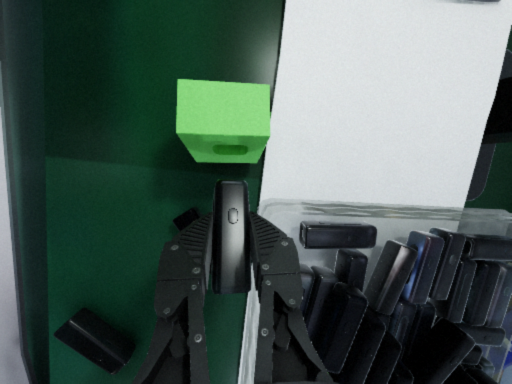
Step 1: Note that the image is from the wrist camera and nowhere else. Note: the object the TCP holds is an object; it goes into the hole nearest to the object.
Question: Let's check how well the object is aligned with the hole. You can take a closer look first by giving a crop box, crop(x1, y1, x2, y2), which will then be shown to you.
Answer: crop(140, 130, 350, 340)
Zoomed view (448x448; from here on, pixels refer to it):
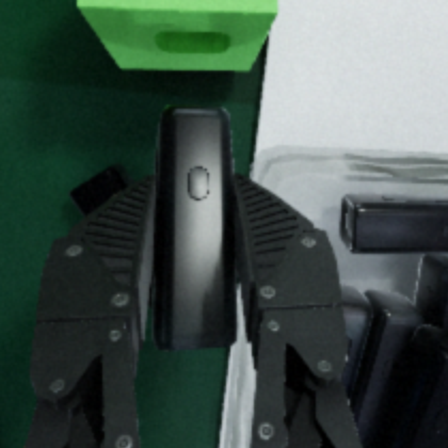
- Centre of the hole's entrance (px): [193, 43]
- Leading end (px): [193, 115]
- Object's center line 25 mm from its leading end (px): [193, 167]
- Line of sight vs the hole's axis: 73°
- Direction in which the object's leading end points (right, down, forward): [-0.05, -0.93, 0.35]
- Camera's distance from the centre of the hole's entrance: 21.1 cm
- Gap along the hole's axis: 34 mm
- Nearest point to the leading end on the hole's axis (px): [193, 115]
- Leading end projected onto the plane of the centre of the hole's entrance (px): [193, 43]

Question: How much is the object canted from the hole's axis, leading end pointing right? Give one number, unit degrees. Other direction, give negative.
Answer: 0

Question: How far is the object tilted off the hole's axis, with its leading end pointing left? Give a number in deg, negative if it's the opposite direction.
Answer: 0

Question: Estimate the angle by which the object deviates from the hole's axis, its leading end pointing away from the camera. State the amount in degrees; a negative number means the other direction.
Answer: +15

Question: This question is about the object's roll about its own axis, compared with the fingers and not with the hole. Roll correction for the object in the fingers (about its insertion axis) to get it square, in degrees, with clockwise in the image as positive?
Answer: -7°

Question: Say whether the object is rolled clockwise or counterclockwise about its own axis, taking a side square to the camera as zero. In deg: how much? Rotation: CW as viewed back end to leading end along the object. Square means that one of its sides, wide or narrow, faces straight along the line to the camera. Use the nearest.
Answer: 7° clockwise

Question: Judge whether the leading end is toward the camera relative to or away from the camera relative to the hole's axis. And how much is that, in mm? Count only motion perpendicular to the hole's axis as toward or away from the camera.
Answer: Can't tell exactly from this view: probably between 8 mm toward and 6 mm away. A closer look or another angle would help.
